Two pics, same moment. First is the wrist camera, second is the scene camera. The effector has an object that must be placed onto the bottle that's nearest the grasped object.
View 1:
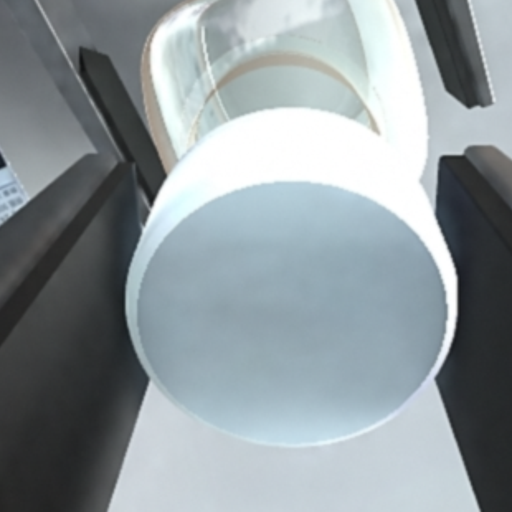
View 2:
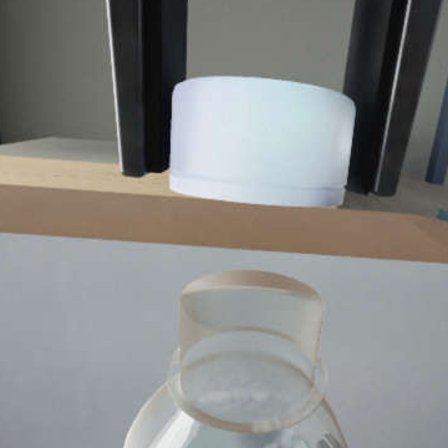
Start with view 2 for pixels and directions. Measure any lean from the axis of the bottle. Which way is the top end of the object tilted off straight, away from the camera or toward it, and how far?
Away from the camera, 7 degrees

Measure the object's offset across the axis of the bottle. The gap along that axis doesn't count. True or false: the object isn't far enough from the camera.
False

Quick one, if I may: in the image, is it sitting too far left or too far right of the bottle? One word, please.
left
